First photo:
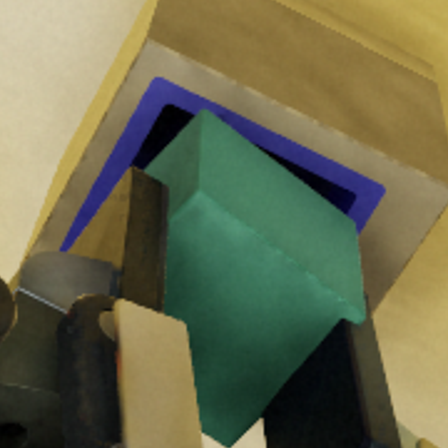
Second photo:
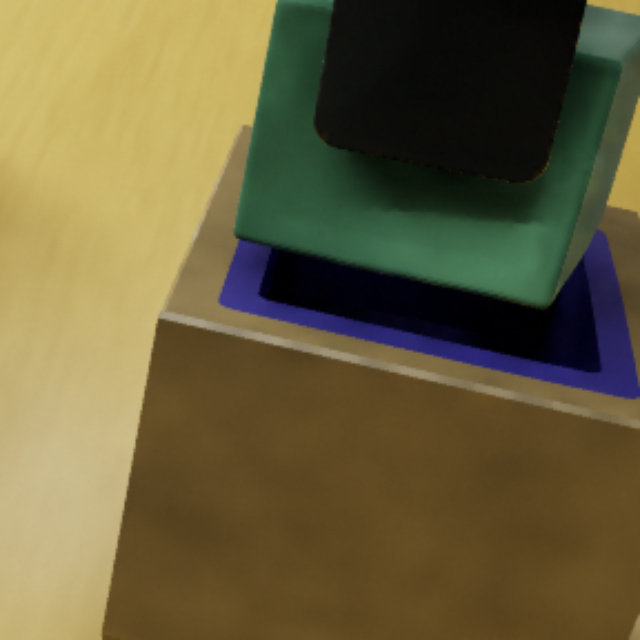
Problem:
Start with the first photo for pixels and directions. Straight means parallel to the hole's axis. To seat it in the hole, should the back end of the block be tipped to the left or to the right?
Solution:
left
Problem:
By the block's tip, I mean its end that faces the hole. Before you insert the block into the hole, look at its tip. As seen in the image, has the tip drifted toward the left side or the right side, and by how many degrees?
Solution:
The left side, 4 degrees
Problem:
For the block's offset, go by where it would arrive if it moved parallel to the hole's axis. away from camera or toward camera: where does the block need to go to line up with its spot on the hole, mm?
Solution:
away from camera, 1.7 mm
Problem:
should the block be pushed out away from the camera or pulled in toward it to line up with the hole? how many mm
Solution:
pushed out away from the camera, 1.7 mm
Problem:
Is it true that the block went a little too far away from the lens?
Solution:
No
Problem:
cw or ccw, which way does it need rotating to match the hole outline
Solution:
ccw
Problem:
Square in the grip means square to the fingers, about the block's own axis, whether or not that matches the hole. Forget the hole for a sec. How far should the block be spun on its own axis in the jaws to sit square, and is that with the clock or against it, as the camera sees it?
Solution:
8 degrees against the clock
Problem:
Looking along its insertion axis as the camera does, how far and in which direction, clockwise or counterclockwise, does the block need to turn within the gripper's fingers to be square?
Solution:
It needs to turn 8° counterclockwise in the fingers.
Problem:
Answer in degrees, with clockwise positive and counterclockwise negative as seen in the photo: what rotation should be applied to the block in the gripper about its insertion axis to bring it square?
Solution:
-8°
